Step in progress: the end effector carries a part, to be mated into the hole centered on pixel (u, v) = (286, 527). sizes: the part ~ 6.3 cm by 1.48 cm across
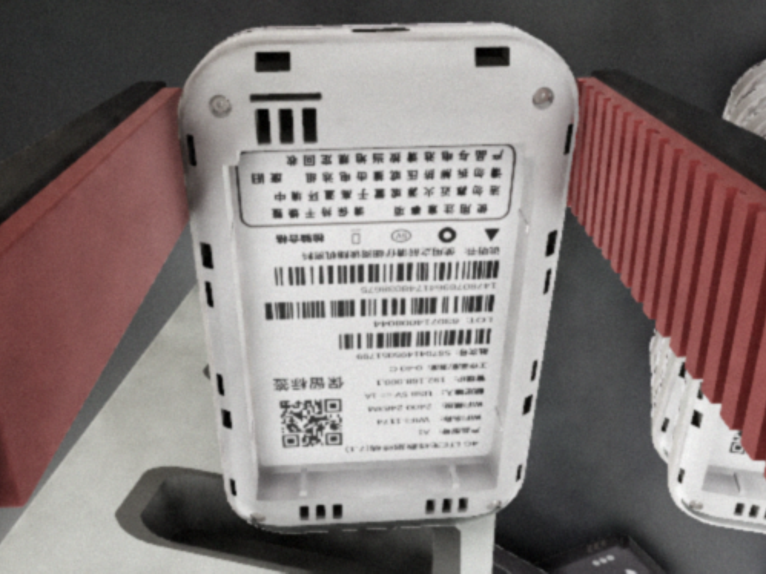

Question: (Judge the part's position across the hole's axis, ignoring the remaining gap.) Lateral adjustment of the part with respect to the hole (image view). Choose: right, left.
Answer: Left
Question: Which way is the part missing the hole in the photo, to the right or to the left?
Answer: It's missing it to the right.
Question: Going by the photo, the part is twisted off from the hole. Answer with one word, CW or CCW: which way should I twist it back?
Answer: CW
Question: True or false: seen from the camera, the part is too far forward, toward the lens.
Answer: False
